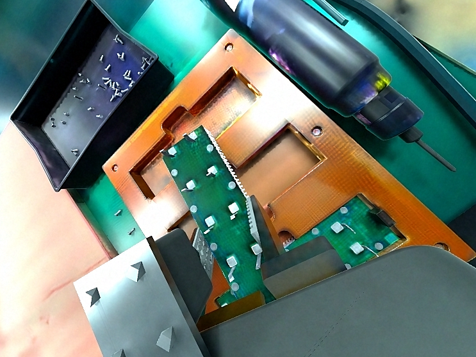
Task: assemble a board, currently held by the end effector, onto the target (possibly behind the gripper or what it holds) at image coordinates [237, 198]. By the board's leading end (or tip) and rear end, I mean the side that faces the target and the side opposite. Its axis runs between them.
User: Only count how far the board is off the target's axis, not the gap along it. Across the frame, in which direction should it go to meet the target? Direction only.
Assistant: left

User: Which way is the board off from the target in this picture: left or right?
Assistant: right

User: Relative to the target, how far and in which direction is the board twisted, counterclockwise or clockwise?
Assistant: It's twisted 9° clockwise.

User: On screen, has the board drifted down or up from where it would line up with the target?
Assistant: Down

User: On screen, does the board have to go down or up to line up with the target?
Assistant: Up
